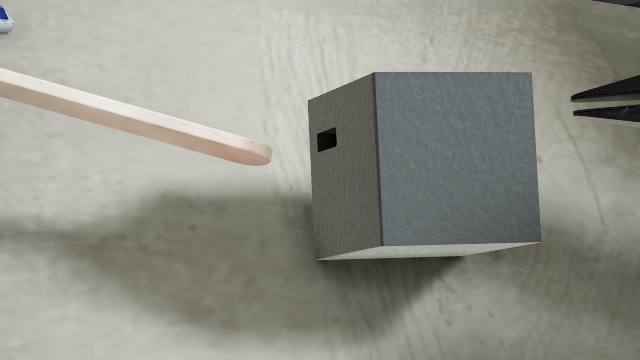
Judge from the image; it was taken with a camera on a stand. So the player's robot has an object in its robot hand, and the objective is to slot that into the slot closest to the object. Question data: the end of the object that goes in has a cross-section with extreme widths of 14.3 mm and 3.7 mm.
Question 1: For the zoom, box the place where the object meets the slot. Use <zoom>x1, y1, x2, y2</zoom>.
<zoom>60, 10, 400, 350</zoom>
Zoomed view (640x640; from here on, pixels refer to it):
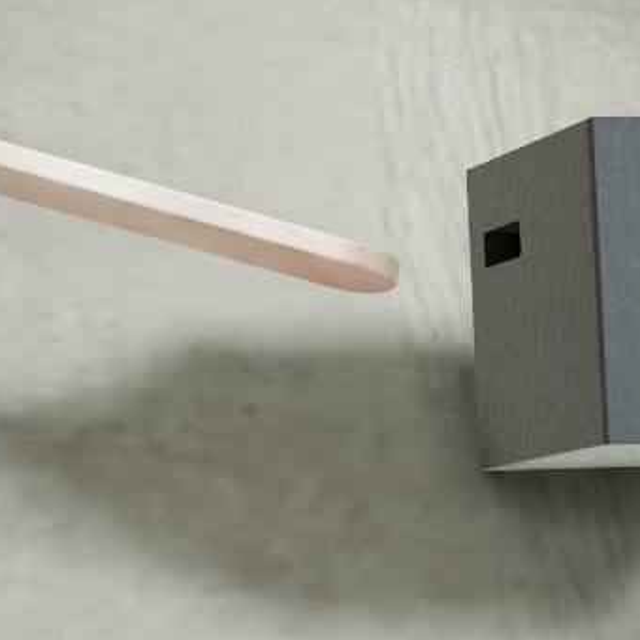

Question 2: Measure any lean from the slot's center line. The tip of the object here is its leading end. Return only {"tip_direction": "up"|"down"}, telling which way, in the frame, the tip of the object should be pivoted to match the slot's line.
{"tip_direction": "up"}

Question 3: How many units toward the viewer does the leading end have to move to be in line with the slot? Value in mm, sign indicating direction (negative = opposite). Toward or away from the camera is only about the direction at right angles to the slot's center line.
-0.3

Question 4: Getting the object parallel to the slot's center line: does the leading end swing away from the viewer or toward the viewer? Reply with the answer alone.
Toward

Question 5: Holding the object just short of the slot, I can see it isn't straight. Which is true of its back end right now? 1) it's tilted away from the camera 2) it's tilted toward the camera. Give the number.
2

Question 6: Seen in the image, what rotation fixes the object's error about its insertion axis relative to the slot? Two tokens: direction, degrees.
clockwise 5
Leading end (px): (393, 279)
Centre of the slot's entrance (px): (502, 244)
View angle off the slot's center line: 70°
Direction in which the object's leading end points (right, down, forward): [0.89, 0.25, 0.38]

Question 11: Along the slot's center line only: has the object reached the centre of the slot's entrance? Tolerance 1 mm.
No
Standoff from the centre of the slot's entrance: 16.9 mm
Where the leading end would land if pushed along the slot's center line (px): (503, 278)
